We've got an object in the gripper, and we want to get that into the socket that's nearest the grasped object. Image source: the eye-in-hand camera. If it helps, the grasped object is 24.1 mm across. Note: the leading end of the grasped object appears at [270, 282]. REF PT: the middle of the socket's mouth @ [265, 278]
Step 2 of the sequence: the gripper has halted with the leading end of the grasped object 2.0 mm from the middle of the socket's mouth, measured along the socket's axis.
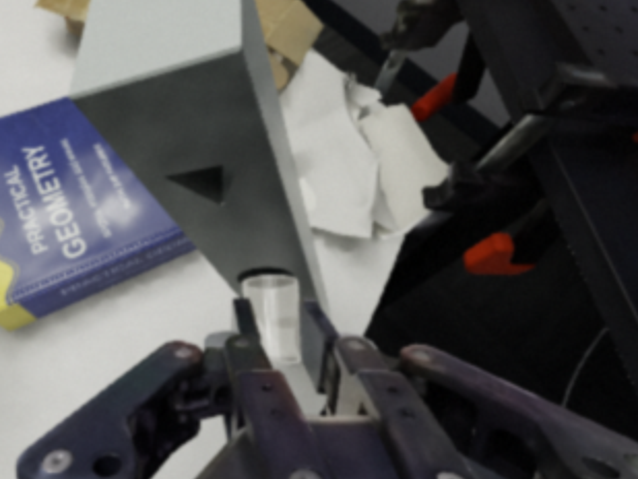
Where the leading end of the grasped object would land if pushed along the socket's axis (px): [269, 277]
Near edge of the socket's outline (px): [264, 267]

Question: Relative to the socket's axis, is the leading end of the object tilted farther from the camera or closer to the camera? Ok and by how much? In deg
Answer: 6° closer

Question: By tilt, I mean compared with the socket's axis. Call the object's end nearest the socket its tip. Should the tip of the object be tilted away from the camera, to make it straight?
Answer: Yes
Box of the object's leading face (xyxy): [242, 274, 297, 288]
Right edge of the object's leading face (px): [297, 281]
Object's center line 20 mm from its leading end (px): [272, 327]
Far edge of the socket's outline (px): [265, 288]
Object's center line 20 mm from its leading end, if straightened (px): [272, 326]

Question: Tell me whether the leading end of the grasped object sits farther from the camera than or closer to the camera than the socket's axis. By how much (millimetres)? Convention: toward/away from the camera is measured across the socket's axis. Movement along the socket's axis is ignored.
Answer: Can't tell exactly from this view: somewhere between 4.0 mm closer and 7.0 mm farther. I'd look again from closer, or from another side.
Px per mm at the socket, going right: 2.3

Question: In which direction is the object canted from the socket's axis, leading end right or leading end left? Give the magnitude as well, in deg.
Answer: 0°
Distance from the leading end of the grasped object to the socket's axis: 2.1 mm
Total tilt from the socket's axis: 6°
